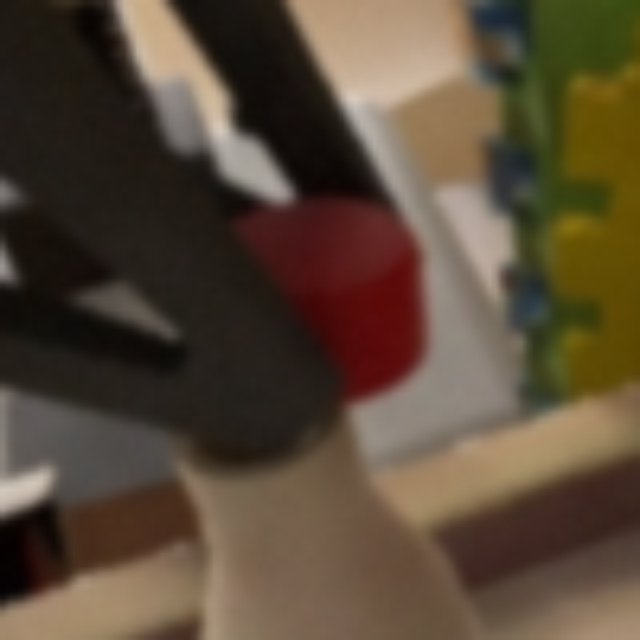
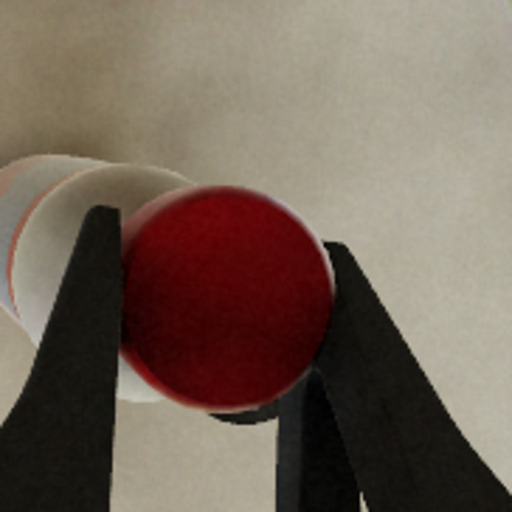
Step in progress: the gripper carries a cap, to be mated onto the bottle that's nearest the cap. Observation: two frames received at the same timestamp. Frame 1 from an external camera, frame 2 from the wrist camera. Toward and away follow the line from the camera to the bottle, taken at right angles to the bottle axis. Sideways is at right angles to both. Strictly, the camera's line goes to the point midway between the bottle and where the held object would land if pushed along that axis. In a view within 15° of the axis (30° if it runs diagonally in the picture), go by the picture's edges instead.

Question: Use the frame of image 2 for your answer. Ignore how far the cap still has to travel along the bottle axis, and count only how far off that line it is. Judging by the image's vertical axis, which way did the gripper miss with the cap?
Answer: Up
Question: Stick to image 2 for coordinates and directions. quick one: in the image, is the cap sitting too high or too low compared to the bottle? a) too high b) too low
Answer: a
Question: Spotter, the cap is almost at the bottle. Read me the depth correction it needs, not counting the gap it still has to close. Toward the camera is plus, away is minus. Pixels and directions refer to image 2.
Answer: -10.2 mm
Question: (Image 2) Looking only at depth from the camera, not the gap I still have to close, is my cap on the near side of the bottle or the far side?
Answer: It's on the near side.
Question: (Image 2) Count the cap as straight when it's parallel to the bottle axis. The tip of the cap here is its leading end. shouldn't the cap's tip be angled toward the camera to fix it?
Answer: yes
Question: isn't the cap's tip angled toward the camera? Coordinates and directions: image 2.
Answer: no
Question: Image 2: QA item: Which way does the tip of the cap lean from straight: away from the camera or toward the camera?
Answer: The tip leans 10° away from the camera.
